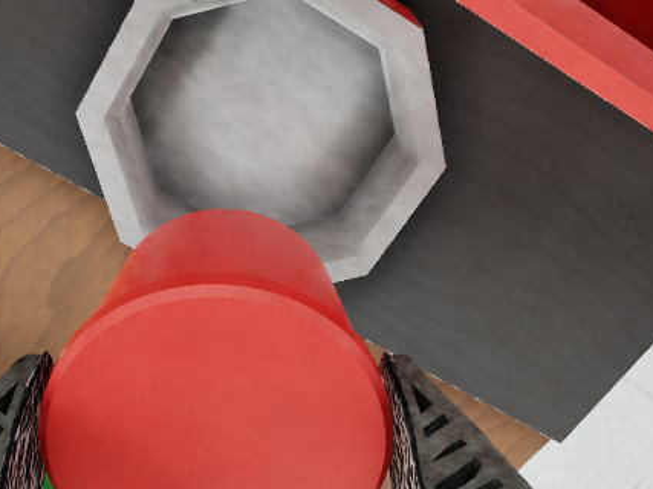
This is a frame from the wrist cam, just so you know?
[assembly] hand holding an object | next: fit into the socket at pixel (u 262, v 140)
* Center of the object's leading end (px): (225, 311)
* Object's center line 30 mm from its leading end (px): (217, 428)
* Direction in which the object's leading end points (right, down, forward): [-0.02, -0.44, 0.90]
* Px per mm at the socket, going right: 6.4
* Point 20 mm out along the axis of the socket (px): (263, 188)
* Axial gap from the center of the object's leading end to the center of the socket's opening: 21.7 mm
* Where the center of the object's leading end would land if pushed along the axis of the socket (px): (229, 247)
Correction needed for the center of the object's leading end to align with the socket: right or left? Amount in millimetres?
Right, 4.7 mm
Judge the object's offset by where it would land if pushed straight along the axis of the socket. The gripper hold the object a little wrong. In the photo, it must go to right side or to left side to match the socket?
Right side
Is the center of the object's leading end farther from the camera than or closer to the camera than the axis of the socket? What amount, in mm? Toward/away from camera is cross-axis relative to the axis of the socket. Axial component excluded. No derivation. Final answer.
Farther, 18.6 mm
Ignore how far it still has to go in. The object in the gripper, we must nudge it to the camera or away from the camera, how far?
To the camera, 18.6 mm.
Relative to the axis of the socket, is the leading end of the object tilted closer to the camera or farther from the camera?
Farther
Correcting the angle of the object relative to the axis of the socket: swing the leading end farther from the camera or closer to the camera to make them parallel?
Closer
